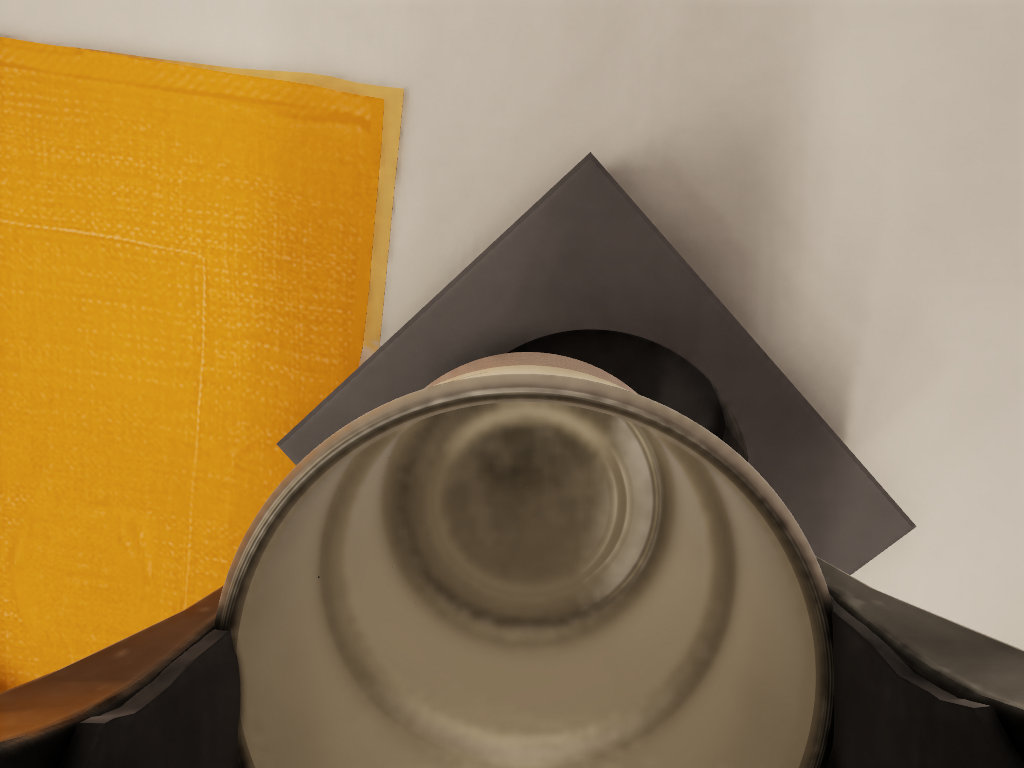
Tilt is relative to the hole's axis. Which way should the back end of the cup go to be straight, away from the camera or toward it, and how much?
Away from the camera, 3 degrees.
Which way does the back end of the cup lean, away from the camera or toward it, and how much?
Toward the camera, 3 degrees.
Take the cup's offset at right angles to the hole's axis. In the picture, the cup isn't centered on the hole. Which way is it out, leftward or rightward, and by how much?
Leftward, 13.5 mm
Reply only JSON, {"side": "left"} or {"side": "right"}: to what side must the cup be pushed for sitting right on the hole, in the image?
{"side": "right"}
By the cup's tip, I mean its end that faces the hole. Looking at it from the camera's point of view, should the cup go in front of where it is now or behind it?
front
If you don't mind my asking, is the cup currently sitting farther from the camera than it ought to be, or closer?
farther
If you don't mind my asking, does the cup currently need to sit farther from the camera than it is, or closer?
closer
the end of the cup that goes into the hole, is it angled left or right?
left
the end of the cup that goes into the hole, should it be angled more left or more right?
right
